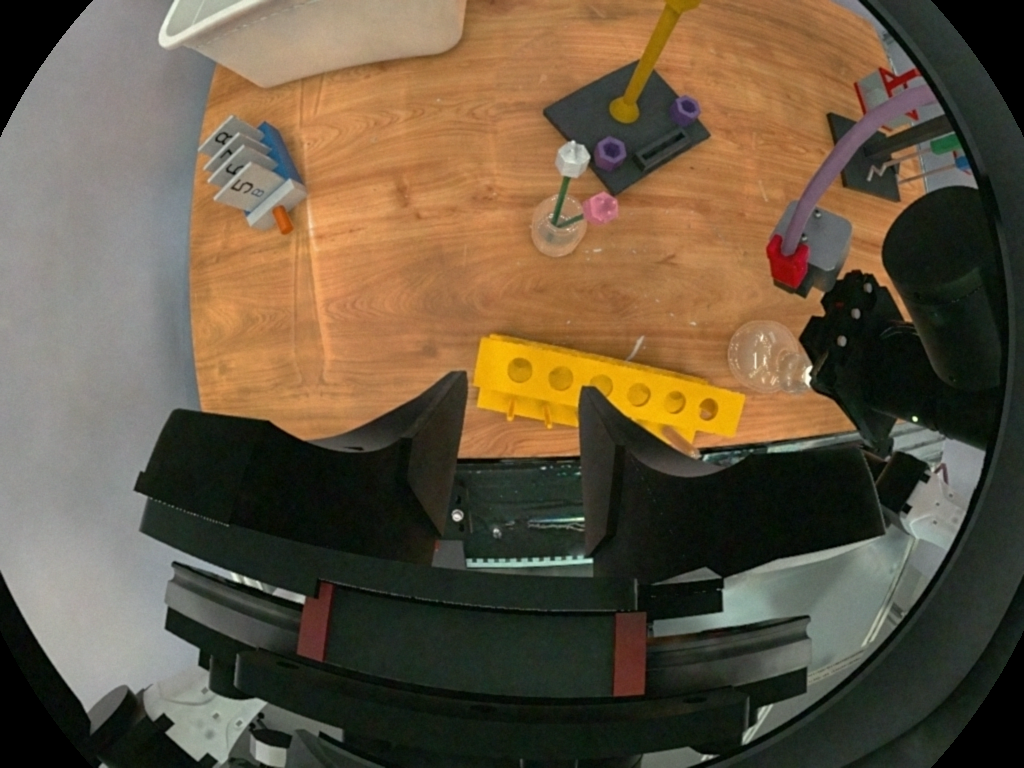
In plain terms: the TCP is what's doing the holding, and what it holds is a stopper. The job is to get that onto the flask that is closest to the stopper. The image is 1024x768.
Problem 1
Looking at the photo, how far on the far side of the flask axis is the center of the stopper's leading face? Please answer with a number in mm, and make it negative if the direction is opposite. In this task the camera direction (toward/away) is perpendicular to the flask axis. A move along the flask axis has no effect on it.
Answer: -3.3
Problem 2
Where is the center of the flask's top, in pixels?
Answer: [787, 361]
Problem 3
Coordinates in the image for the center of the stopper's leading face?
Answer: [791, 372]
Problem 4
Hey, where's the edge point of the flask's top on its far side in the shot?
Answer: [797, 363]
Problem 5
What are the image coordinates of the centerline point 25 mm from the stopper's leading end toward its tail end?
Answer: [807, 375]
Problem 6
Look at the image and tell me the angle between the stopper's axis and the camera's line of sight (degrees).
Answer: 38 degrees
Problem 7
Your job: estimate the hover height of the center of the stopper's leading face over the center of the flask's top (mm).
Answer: 14.5 mm
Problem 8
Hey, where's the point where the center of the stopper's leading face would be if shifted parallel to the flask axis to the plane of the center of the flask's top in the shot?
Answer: [782, 370]
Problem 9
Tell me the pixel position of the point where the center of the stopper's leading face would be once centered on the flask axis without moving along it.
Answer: [795, 363]
